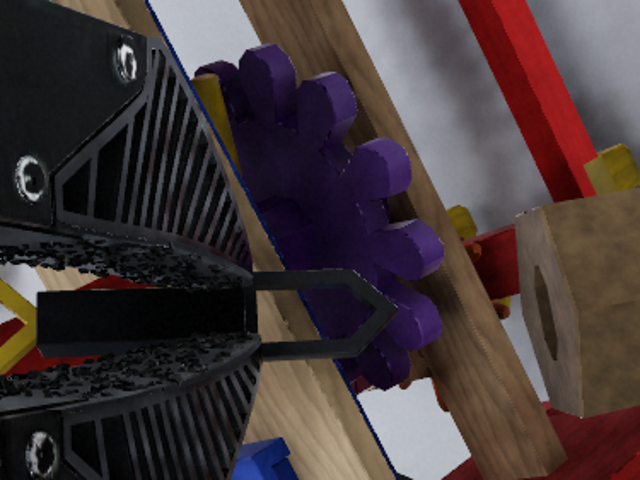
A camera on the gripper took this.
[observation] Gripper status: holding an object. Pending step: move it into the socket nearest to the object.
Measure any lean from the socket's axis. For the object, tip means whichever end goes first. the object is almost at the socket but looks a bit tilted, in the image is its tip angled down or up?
its tip is angled down.

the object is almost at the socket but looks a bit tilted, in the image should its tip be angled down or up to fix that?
its tip should be angled up.

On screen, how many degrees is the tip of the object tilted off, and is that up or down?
9°, down

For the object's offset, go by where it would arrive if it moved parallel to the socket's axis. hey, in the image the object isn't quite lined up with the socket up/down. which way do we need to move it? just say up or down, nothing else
down

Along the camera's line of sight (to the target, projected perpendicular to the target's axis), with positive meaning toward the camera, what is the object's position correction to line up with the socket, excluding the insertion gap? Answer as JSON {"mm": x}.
{"mm": -2.7}

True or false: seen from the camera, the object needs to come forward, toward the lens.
False

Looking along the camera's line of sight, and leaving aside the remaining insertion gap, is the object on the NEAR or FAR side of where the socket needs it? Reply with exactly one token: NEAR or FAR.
NEAR
